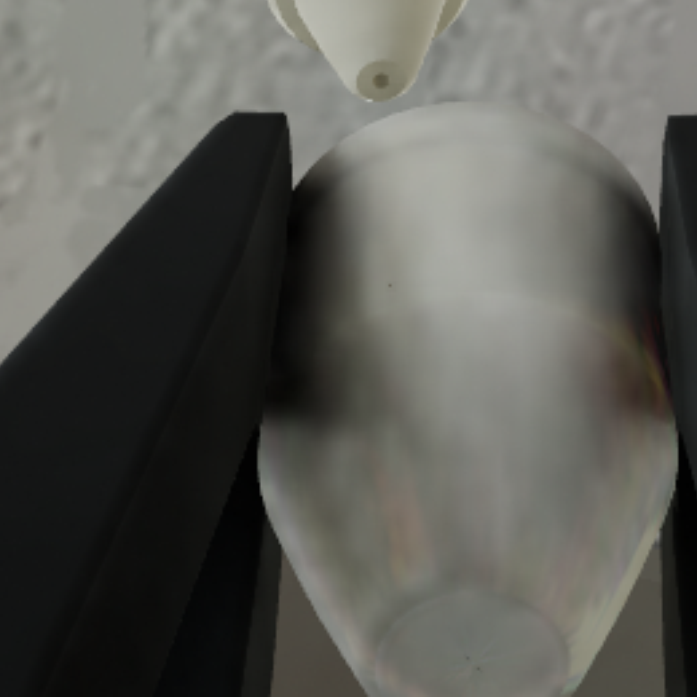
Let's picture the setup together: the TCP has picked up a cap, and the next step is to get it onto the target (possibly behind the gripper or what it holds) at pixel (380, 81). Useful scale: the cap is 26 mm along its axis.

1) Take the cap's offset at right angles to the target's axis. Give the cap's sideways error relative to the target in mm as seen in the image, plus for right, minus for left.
+3.8 mm
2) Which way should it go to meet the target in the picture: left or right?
Left
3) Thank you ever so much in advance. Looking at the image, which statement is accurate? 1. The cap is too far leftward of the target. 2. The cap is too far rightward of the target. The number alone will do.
2
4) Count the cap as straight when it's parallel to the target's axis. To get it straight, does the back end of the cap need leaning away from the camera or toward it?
Away from the camera
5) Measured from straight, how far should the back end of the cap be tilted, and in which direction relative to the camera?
4°, away from the camera
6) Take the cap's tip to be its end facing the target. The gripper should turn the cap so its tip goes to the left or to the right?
So the tip goes to the left.
